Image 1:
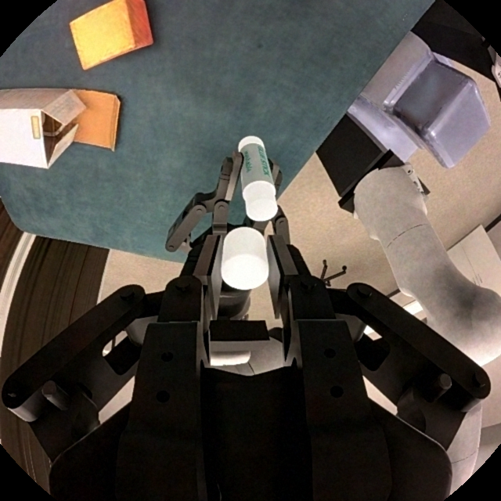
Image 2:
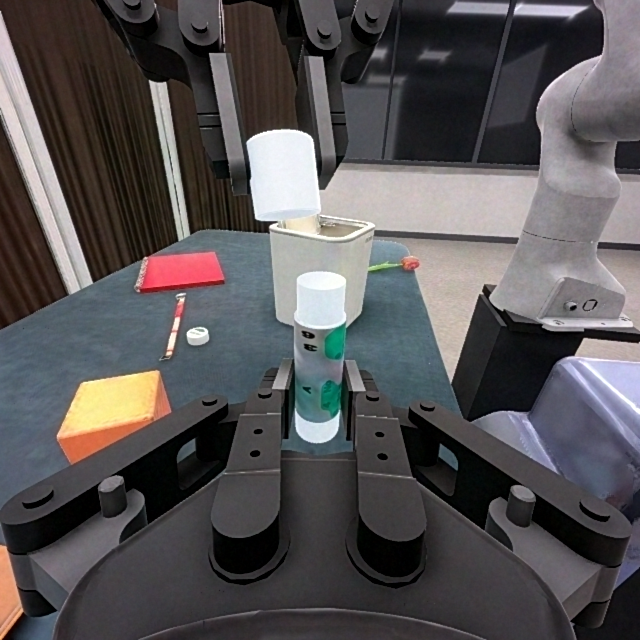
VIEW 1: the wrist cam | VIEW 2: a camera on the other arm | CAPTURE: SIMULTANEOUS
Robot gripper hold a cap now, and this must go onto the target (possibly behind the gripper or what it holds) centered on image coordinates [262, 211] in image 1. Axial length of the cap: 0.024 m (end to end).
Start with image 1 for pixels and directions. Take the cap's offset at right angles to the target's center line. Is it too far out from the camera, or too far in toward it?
Too far in toward the camera, 1.6 mm.
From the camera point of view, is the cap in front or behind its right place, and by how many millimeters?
In front, 1.6 mm
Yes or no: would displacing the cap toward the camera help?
No
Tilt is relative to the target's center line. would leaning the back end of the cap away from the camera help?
yes
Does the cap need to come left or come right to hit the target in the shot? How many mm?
Right, 13.1 mm
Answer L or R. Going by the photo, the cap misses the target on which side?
L
